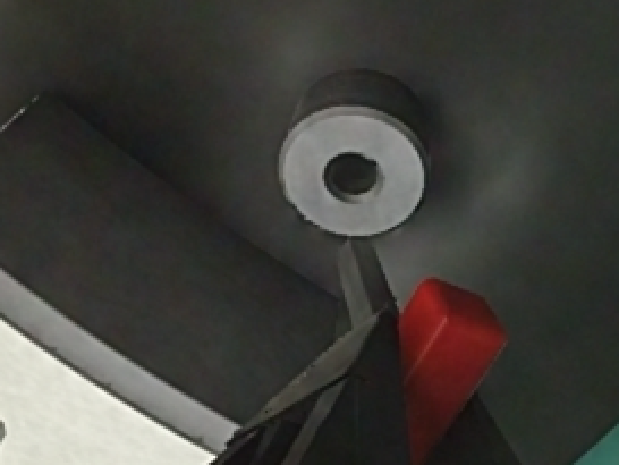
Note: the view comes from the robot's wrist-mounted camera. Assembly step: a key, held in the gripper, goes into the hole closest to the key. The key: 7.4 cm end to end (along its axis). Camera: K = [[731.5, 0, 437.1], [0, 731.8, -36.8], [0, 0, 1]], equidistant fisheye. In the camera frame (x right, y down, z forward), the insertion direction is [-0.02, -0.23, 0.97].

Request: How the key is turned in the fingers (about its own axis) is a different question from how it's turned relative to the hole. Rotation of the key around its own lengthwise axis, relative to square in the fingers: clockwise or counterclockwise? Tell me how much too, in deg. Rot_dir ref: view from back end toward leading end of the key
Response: counterclockwise, 18°

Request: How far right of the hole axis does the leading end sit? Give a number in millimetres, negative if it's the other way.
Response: 3.4

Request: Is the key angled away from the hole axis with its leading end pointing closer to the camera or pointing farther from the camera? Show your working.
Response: Leading end at (355, 253)
50 mm back along its center line: (388, 356)
If it were straight, that would be at (337, 392)
The difference has a component of 35.7 px closer to the camera
At about 3.34 px/mm, that's 35.7 / 3.34 = 10.7 mm
Its back end leans asin(10.7 / 50) = 12° that way, so its leading end points farther from the camera
So: farther

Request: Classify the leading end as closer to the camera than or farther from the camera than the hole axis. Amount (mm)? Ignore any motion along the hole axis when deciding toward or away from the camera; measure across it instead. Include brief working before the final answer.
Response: Leading end at (355, 253), hole at (353, 178)
Gap along the axis ≈ 26.1 mm
Pushed straight in, it lands at (362, 201)
Its miss has a component of 21.4 px farther from the camera
Scale that way ≈ 2.93 px/mm
Offset = 21.4 / 2.93 = 7.3 mm
So: farther, 7.3 mm

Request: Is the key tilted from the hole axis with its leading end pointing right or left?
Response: left

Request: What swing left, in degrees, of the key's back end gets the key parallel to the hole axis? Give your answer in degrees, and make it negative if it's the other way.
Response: 10

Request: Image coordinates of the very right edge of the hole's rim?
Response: (382, 182)

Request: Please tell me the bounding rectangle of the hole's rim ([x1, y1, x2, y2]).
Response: [324, 153, 381, 202]

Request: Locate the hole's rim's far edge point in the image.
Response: (349, 202)

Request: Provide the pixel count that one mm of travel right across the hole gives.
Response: 3.5

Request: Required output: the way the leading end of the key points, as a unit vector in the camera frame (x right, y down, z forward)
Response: [-0.23, -0.05, 0.97]
